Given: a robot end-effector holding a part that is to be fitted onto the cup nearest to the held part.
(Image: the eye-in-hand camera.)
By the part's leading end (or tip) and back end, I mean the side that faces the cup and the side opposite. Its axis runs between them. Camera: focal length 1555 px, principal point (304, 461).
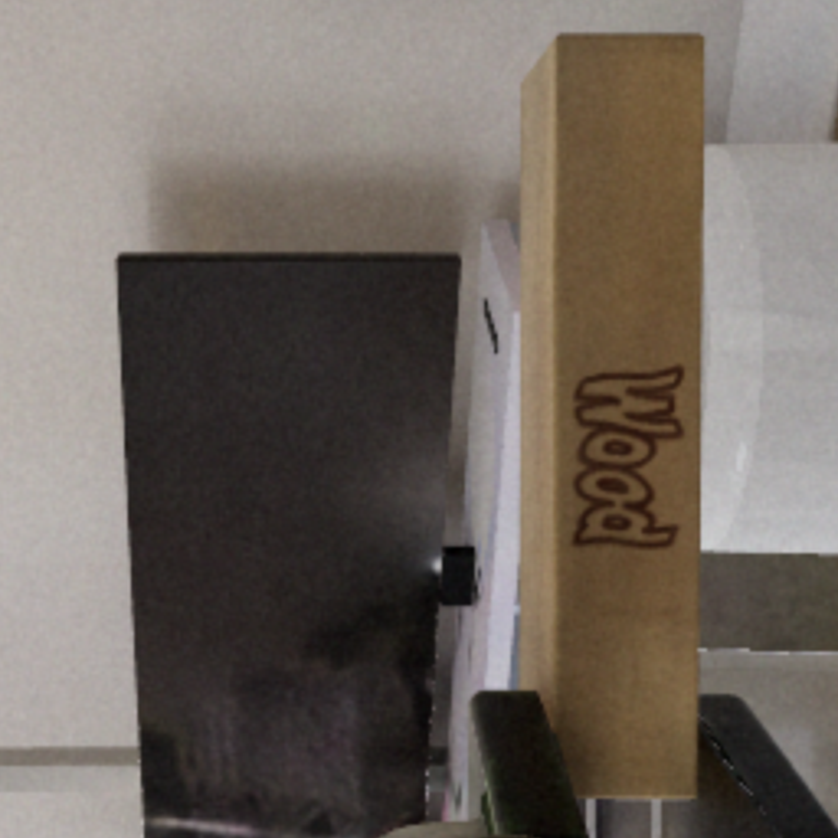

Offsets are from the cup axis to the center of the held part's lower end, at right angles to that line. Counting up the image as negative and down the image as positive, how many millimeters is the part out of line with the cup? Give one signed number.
+7.4 mm

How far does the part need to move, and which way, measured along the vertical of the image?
7.4 mm toward the top

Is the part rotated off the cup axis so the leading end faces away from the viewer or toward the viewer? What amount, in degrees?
toward, 1°

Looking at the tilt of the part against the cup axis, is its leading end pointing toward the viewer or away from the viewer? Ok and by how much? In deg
toward, 1°

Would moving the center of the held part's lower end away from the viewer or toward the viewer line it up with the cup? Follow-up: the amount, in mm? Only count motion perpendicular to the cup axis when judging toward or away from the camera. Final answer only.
away, 9.5 mm

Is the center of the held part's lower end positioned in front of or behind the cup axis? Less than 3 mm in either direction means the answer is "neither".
in front
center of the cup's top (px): (664, 349)
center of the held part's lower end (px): (672, 418)
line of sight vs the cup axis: 76°
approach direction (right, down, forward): [1.00, 0.00, 0.01]
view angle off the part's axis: 77°
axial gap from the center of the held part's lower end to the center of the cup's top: 1.4 mm
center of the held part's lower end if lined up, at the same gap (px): (652, 349)
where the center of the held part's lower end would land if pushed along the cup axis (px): (685, 418)
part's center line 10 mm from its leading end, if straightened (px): (577, 418)
